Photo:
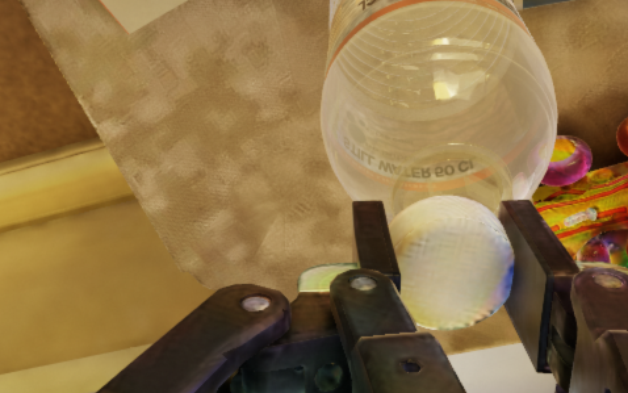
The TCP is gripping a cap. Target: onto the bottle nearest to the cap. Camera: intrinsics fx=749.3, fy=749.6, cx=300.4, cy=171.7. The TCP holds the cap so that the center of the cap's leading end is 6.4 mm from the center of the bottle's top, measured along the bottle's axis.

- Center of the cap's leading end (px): [442, 252]
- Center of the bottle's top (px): [456, 230]
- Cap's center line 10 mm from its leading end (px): [450, 276]
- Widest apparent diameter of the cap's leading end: 131 px
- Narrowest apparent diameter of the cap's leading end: 111 px
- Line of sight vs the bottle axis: 42.4°
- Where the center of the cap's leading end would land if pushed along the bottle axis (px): [439, 233]
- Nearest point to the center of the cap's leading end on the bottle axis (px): [459, 249]
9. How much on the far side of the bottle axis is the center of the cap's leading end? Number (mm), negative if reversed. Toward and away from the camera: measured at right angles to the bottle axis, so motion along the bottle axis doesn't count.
0.2
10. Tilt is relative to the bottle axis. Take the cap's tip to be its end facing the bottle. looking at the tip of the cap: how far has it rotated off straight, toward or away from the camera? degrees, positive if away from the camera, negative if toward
+12.4°
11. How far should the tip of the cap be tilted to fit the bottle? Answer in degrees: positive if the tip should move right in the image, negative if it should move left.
+5.3°
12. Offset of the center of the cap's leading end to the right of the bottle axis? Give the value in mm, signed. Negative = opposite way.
-3.9
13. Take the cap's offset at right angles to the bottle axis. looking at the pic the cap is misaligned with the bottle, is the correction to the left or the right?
to the right
